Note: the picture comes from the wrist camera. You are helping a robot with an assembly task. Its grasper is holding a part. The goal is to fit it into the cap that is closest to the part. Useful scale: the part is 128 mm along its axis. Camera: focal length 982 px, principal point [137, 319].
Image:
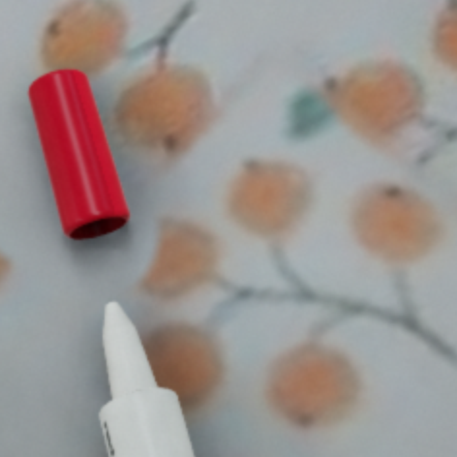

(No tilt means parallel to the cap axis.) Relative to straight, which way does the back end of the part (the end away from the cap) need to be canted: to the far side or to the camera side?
Far side
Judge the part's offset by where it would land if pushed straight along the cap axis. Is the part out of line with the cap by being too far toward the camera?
No
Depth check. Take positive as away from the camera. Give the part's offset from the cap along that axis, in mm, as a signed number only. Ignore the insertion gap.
+3
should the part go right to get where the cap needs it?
yes
